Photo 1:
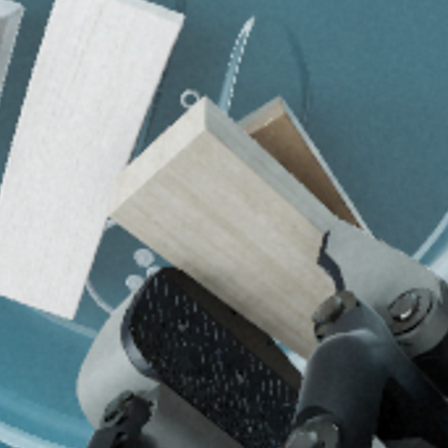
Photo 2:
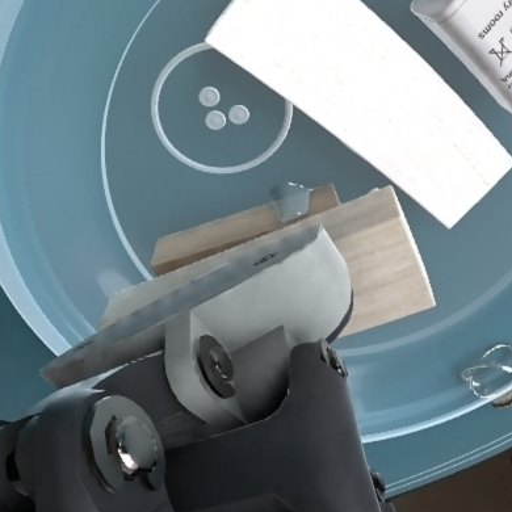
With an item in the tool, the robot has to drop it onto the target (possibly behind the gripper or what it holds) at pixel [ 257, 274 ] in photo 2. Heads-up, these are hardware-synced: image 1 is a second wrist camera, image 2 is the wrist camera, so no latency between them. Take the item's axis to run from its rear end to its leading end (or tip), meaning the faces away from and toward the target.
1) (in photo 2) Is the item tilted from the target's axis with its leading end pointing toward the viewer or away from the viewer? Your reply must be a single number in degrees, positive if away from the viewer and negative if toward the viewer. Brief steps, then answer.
If it were straight, the item would be seen about 43° from end-on
It's seen about 42° from end-on
Its rear end leans 43 - 42 = 1° toward the viewer, so its leading end points away from the viewer
Final answer: 1
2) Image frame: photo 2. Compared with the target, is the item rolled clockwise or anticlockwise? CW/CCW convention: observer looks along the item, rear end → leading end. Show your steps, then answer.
Across its leading end, its midline runs from [141, 323] to [410, 230]
Matched to the target, that would run from [129, 307] to [416, 252]
So it's rolled about 10° anticlockwise
Final answer: anticlockwise
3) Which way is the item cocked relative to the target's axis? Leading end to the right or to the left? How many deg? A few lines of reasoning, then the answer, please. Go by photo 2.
Leading end at [258, 285]
10 mm back along its center line: [254, 310]
If it were straight, that would be at [259, 310]
The difference has a component of 5.5 px to the left
At about 3.73 px/mm, that's 5.5 / 3.73 = 1.5 mm
Its rear end leans asin(1.5 / 10) = 9° that way, so its leading end points to the right
Final answer: right, 9°
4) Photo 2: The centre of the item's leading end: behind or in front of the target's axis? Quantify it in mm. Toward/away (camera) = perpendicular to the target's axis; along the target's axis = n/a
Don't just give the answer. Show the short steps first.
Photo 2: leading end at [258, 285], target at [257, 274]
Photo 1: leading end at [290, 250], target at [298, 231]
Let g be the gap along the axis, d the offset away from photo 2's camera, and s the offset to the right in photo 2
s ≈ 0.0 mm
In photo 2 it looks 3.4 mm out along the axis: 0.66 g + 0.75 d = 3.4
In photo 1 it looks -2.9 mm across the axis (right is positive): 1.0 d - 0.06 s = -2.9
Solving: g = 8.4 mm, d = -2.9 mm
Final answer: in front, 2.9 mm
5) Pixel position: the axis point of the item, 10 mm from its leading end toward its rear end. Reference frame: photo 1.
[294, 276]
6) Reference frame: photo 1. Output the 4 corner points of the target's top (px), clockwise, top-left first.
[184, 173], [285, 109], [398, 282], [308, 331]
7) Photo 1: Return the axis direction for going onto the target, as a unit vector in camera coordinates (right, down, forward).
[-0.02, -0.50, 0.87]
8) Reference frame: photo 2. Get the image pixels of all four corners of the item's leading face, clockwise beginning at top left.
[114, 292], [391, 183], [425, 270], [167, 351]
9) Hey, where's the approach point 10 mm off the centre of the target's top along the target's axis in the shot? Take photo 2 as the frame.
[258, 296]
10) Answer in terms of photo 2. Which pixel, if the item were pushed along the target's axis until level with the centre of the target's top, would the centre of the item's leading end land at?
[257, 266]
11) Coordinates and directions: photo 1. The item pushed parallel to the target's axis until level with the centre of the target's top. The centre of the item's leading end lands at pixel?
[287, 234]
